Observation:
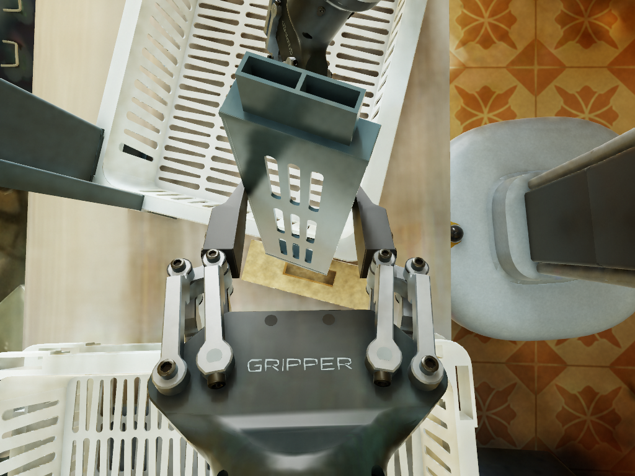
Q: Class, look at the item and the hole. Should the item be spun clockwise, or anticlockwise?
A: anticlockwise
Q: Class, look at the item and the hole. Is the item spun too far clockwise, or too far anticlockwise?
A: clockwise
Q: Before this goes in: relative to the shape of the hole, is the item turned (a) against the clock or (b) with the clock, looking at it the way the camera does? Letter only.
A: b
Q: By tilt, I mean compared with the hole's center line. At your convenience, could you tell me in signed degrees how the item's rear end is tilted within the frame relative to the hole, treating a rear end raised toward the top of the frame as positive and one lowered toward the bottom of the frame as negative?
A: +15°
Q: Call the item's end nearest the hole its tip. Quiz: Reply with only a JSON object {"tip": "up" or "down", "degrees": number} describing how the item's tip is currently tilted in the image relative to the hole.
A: {"tip": "down", "degrees": 15}
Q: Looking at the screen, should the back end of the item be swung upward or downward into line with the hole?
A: downward
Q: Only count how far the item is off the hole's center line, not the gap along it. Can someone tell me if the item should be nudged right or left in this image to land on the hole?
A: It should be nudged right.
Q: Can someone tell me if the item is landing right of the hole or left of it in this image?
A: It's landing left of it.
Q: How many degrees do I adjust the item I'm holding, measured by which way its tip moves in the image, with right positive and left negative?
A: 6°
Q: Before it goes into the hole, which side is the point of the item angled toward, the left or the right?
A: It's angled toward the left.
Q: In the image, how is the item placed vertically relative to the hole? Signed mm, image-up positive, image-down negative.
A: +14 mm
